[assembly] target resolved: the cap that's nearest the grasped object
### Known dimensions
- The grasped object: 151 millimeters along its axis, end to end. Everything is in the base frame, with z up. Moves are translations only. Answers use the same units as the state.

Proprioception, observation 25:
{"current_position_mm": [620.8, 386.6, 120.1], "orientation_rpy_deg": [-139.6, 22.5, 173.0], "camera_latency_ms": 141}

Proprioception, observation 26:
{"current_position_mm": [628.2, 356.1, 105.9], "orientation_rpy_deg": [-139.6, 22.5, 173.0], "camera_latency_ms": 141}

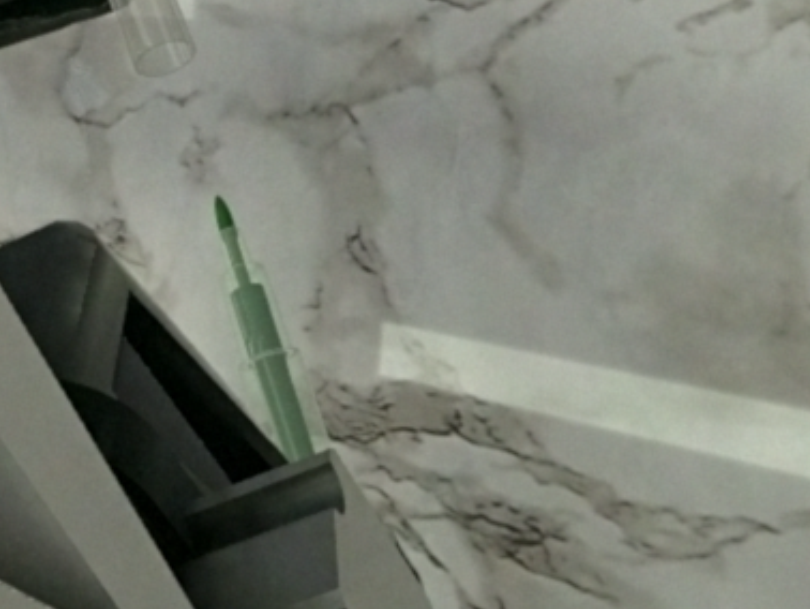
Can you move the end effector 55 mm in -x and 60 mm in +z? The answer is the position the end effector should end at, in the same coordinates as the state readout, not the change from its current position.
[573.2, 356.1, 165.9]
